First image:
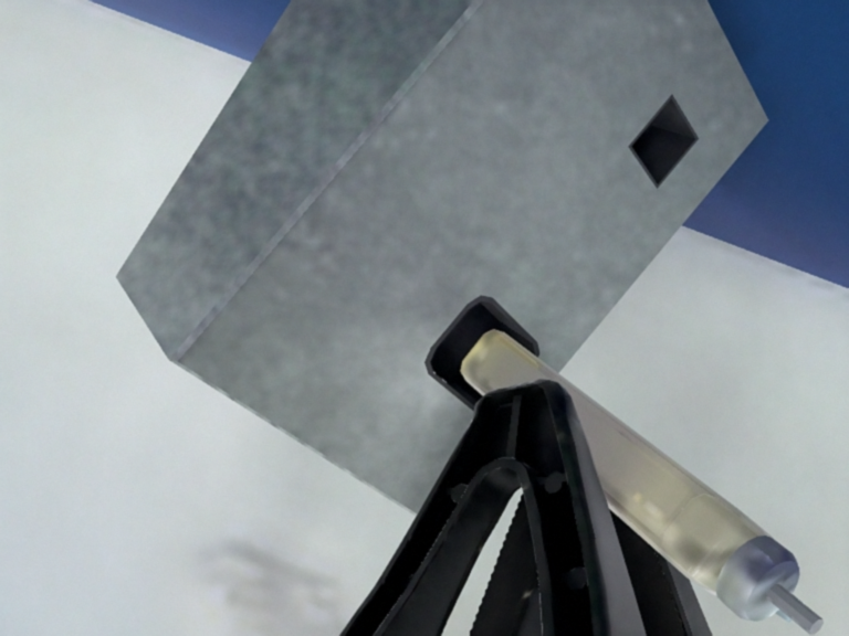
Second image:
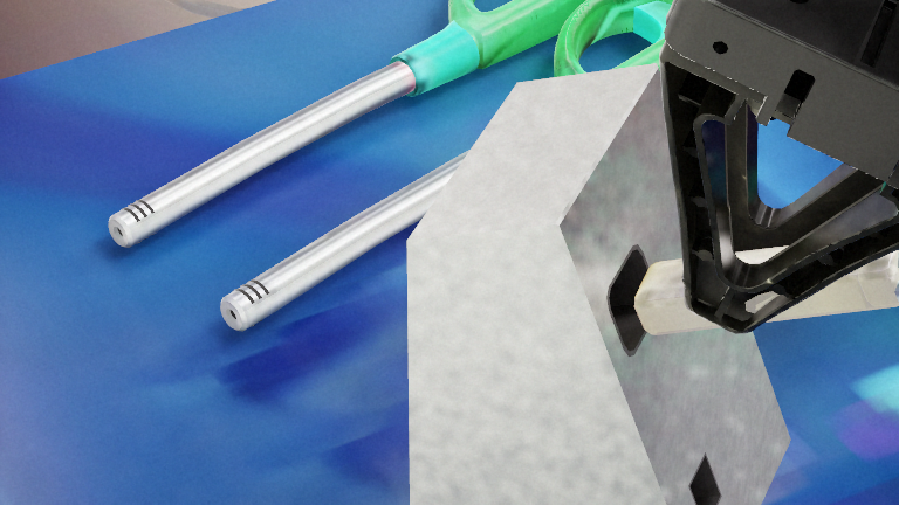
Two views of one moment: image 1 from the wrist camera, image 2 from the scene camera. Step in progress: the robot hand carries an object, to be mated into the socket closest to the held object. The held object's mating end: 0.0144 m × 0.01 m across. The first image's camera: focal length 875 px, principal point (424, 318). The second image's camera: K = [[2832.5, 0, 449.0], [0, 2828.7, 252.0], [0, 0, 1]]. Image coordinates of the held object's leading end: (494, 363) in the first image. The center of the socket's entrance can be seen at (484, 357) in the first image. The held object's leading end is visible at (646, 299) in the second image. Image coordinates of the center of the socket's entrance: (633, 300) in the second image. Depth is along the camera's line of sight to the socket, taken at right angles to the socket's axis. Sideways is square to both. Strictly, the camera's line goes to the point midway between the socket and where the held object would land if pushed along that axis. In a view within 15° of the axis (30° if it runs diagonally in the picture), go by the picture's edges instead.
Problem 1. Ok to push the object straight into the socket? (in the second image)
Not yet. Turn the object 4° clockwise, as seen from its rear end. Then guide it straight in.

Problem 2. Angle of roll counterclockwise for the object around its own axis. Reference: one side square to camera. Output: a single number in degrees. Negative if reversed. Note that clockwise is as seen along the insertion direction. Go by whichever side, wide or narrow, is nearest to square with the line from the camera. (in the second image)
35
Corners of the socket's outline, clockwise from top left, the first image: (481, 293), (541, 351), (487, 416), (423, 363)
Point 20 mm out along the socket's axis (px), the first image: (556, 412)
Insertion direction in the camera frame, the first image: [-0.50, -0.38, 0.78]
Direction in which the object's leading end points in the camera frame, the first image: [-0.47, -0.40, 0.79]
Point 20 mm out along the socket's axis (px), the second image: (724, 291)
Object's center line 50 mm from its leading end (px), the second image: (880, 270)
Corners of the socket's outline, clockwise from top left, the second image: (637, 242), (660, 303), (629, 358), (605, 296)
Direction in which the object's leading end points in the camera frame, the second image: [-0.86, 0.12, 0.49]
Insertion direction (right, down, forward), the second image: [-0.87, 0.09, 0.49]
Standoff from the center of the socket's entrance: 3 mm
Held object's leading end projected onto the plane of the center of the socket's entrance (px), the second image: (634, 300)
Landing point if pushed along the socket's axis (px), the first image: (485, 356)

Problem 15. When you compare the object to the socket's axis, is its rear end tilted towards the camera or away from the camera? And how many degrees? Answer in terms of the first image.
Towards, 1°
